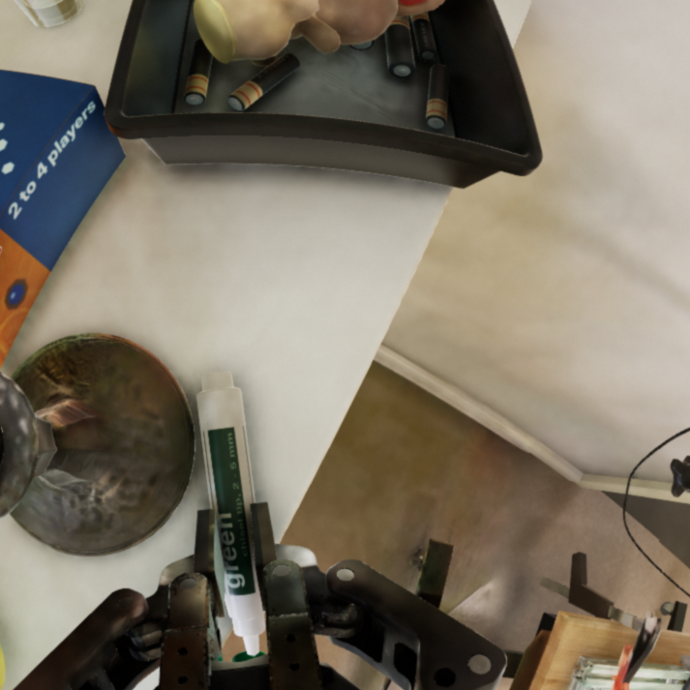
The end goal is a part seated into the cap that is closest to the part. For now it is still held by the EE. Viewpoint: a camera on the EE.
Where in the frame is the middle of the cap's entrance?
[249, 657]
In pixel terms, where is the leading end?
[253, 656]
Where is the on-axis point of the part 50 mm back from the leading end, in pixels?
[238, 541]
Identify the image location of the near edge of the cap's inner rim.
[250, 664]
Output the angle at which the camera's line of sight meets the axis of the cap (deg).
65°
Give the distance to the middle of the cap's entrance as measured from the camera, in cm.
20.5 cm
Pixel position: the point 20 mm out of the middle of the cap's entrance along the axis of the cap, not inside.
[243, 614]
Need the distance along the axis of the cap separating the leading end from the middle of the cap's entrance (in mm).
1 mm
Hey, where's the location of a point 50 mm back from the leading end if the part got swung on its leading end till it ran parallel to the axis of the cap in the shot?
[238, 541]
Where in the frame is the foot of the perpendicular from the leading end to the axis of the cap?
[248, 654]
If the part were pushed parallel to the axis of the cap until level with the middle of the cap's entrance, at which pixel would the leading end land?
[253, 659]
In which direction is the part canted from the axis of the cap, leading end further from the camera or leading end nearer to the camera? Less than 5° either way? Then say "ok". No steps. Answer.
ok
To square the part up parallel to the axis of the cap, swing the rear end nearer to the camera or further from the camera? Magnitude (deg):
further, 2°
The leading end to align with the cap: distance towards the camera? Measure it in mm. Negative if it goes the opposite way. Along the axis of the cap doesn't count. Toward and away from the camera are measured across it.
-2
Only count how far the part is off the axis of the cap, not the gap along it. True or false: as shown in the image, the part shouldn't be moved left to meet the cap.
False
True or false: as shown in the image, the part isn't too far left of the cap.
True
